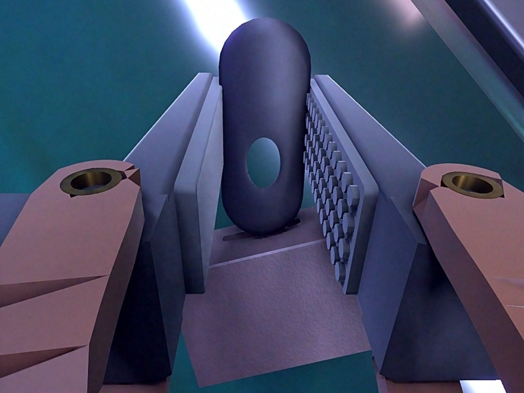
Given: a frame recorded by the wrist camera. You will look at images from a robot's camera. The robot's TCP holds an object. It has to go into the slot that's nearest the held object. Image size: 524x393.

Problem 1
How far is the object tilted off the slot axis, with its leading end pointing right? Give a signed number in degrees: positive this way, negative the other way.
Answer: -14.0
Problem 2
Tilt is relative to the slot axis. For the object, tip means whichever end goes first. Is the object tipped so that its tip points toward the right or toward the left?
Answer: Its tip points toward the left.
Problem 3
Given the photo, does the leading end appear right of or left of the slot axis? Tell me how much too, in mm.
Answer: 0.0 mm
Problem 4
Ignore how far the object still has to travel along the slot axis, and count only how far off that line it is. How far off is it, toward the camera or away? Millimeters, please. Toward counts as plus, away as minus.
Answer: +5.3 mm
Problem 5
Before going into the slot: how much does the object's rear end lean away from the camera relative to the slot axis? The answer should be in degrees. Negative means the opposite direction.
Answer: -8.9
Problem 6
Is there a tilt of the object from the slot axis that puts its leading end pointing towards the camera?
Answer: no
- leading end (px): (261, 232)
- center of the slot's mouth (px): (261, 231)
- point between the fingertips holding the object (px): (262, 114)
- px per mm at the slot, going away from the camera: 0.9
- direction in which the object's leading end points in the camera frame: [-0.02, 0.95, 0.32]
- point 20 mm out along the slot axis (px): (245, 168)
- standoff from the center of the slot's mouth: 1.1 mm
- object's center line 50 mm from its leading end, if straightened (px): (217, 57)
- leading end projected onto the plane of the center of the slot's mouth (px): (262, 236)
